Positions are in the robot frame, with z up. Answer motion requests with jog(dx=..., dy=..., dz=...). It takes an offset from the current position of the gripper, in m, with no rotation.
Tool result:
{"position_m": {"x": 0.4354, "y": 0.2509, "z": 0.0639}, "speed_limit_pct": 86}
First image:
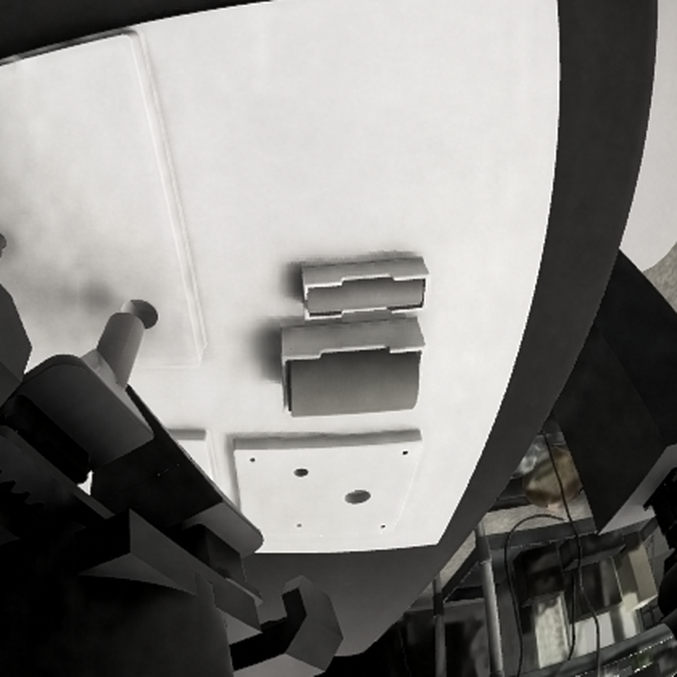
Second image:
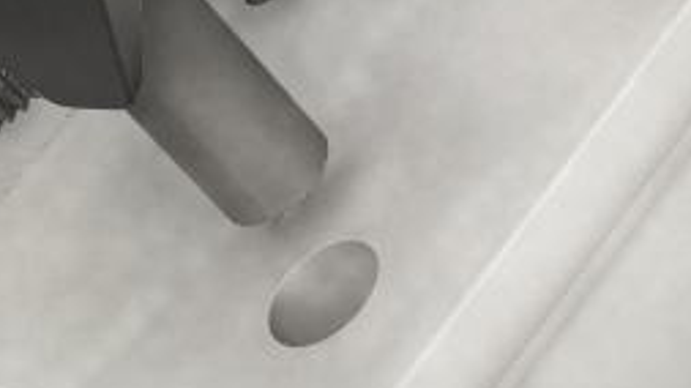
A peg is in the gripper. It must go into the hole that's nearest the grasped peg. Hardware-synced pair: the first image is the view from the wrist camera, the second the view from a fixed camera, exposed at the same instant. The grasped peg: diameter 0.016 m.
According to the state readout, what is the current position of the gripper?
{"x": 0.4354, "y": 0.2509, "z": 0.0639}
